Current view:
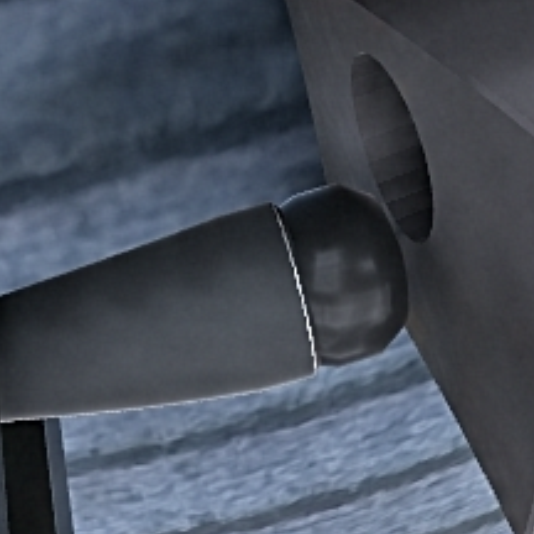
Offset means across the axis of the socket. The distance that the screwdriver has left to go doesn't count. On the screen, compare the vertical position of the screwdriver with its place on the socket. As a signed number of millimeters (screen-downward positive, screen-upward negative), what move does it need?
-12.2 mm
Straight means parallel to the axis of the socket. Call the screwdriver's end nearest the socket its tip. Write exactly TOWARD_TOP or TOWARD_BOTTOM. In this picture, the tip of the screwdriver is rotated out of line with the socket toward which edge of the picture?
TOWARD_BOTTOM
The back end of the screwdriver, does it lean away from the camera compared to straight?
Yes
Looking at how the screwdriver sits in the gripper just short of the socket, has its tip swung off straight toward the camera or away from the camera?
Its tip has swung 3° toward the camera.
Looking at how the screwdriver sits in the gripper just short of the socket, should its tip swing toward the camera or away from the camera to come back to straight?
Its tip should swing 3° away from the camera.
